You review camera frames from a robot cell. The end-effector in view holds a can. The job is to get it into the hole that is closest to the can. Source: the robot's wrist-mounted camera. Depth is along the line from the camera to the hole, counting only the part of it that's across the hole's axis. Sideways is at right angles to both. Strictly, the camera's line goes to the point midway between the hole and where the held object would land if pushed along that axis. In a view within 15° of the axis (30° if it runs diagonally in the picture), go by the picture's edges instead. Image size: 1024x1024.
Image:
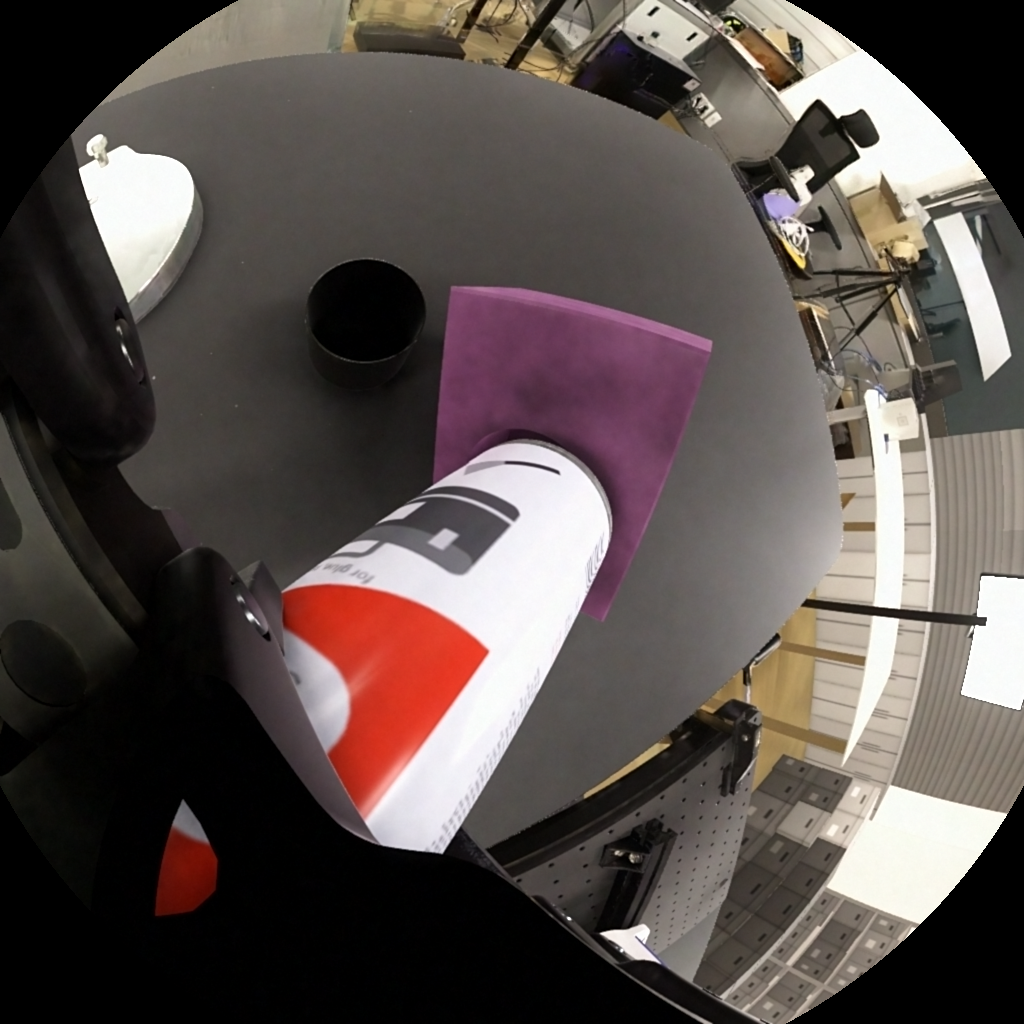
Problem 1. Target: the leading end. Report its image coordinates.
(534, 515)

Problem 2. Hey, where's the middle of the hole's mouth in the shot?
(524, 500)

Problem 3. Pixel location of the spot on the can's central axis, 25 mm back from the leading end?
(500, 554)

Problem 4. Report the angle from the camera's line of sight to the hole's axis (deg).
37.9 deg

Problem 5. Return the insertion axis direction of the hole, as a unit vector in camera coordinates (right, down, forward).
[0.47, -0.45, 0.76]

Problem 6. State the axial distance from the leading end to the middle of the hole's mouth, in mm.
12.0 mm

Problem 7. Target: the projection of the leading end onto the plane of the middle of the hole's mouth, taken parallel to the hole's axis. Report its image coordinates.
(548, 500)

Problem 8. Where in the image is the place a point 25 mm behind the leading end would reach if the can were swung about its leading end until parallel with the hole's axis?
(496, 556)

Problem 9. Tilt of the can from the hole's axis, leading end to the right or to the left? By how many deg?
Left, 1.0 deg

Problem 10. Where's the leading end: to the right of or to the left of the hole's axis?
Right

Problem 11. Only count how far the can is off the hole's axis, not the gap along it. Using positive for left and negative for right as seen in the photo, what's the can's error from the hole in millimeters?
-6.0 mm

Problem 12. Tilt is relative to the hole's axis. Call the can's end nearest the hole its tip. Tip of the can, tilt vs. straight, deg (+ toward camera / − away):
-3.6°

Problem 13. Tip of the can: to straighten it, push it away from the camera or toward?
Toward

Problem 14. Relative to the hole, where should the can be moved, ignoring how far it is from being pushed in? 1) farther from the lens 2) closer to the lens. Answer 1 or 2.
1

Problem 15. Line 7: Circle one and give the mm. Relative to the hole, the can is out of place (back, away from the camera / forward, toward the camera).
Forward, toward the camera, 7.6 mm
